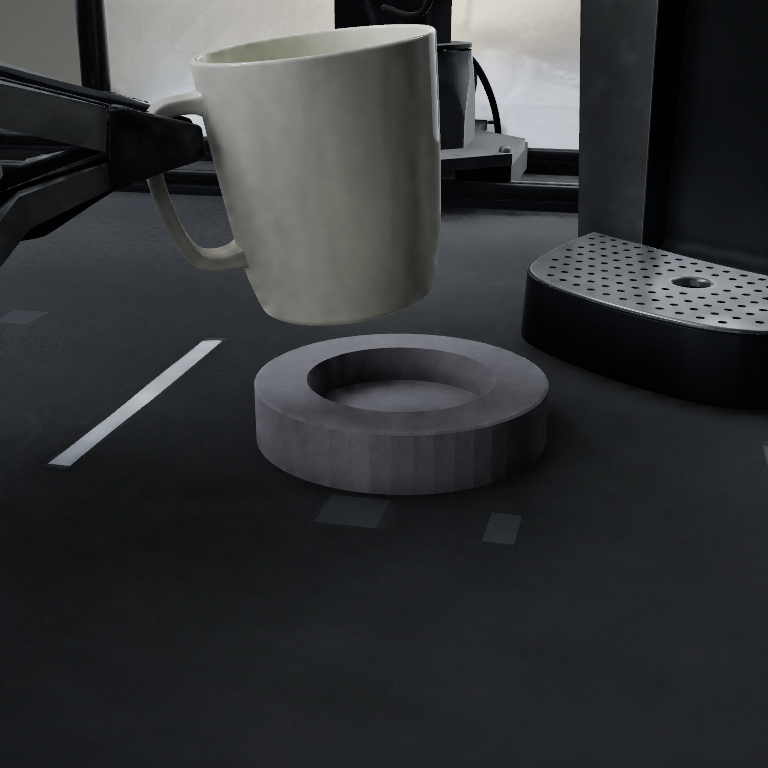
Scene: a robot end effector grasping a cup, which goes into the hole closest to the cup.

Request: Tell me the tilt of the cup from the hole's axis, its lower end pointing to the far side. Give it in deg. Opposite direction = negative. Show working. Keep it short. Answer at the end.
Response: If it were straight, the cup would be seen about 74° from end-on
It's seen about 72° from end-on
Its top leans 74 - 72 = 2° to the near side, so its lower end points to the far side
Answer: 2
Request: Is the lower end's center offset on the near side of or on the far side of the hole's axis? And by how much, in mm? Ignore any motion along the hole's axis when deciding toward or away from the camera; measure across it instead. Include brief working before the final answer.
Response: Lower end at (347, 297), hole at (401, 377)
Gap along the axis ≈ 33.1 mm
Pushed straight in, it lands at (348, 385)
Its miss has a component of 8.4 px to the near side
Scale that way ≈ 0.94 px/mm
Offset = 8.4 / 0.94 = 8.9 mm
Answer: Near side, 8.9 mm
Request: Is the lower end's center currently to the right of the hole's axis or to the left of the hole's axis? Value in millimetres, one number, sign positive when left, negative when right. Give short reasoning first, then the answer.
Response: Lower end at (347, 297), hole at (401, 377)
Gap along the axis ≈ 33.1 mm
Pushed straight in, it lands at (348, 385)
Its miss has a component of 52.3 px left
Scale that way ≈ 2.72 px/mm
Offset = 52.3 / 2.72 = 19.2 mm
Answer: 19.2
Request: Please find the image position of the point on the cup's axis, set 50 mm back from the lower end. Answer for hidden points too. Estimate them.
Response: (328, 156)
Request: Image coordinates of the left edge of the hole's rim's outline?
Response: (306, 377)
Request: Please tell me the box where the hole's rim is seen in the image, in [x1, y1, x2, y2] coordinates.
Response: [307, 347, 495, 411]
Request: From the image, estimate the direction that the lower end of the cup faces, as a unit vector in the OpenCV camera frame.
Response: [0.12, 0.91, 0.39]
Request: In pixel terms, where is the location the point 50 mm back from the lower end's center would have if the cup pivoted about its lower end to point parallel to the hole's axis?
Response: (346, 154)
